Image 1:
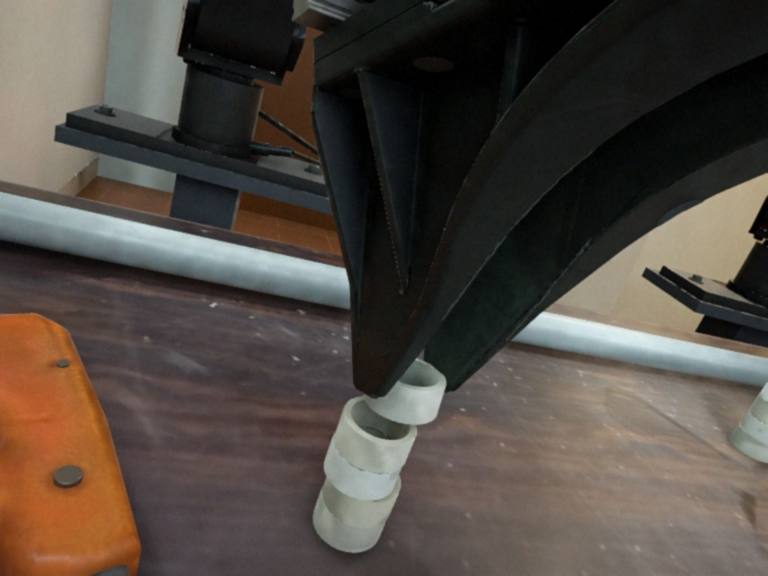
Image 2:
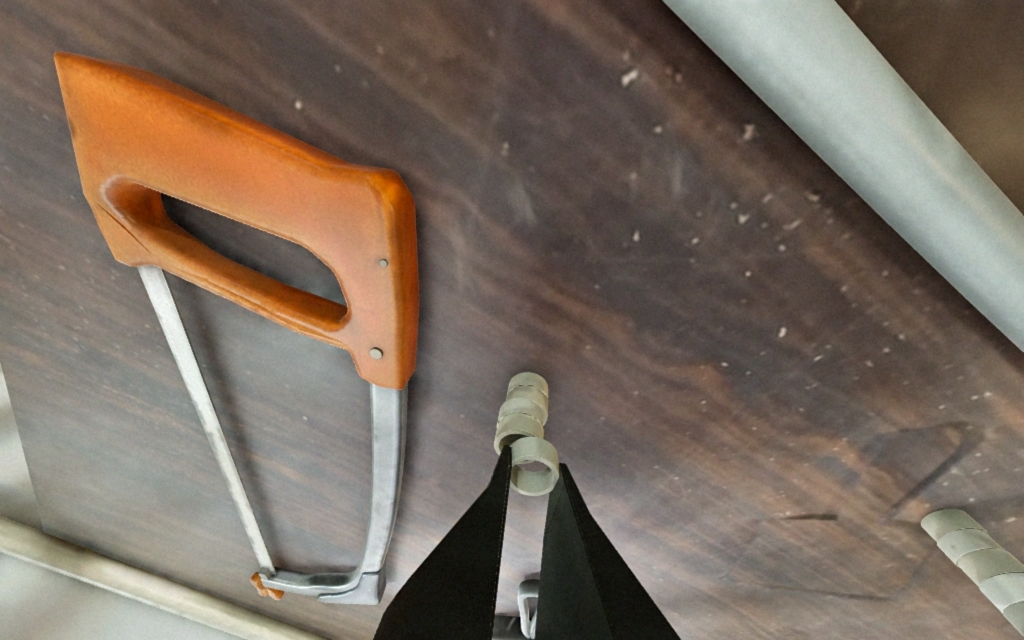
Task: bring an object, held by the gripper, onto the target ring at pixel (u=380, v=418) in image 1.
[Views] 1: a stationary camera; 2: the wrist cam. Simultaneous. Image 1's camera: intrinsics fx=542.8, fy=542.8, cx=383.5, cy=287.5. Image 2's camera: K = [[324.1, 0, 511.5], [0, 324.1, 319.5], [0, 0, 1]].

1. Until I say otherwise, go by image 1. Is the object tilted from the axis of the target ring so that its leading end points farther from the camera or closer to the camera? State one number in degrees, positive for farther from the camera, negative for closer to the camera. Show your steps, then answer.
If it were straight, the object would be seen about 59° from end-on
It's seen about 63° from end-on
Its rear end leans 63 - 59 = 4° farther from the camera, so its leading end points closer to the camera
Answer: -4
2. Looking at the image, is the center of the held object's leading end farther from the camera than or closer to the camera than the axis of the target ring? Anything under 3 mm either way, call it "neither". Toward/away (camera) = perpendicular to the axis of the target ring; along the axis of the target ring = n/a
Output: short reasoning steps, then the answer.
Image 1: leading end at (400, 403), target ring at (380, 418)
Image 2: leading end at (532, 456), target ring at (518, 448)
Let g be the gap along the axis, d the offset away from image 1's camera, and s the offset to the right in image 1
s ≈ 3.5 mm
In image 1 it looks 5.7 mm out along the axis: 0.83 g + 0.55 d - 0.01 s = 5.7
In image 2 it looks 2.5 mm out along the axis: 0.77 g - 0.38 d + 0.52 s = 2.5
Solving: g = 3.5 mm, d = 5.2 mm
Answer: Farther
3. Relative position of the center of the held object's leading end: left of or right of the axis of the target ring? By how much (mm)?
3.5 mm right
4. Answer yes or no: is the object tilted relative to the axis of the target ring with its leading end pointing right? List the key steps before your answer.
Leading end at (400, 403)
10 mm back along its center line: (409, 372)
If it were straight, that would be at (411, 374)
The difference has a component of 2.9 px left
At about 3.66 px/mm, that's 2.9 / 3.66 = 0.8 mm
Its rear end leans asin(0.8 / 10) = 5° that way, so its leading end points right
Answer: Yes
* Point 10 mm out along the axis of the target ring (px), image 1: (392, 388)
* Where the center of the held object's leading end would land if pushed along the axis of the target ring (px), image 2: (532, 449)
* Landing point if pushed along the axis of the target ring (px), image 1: (396, 413)
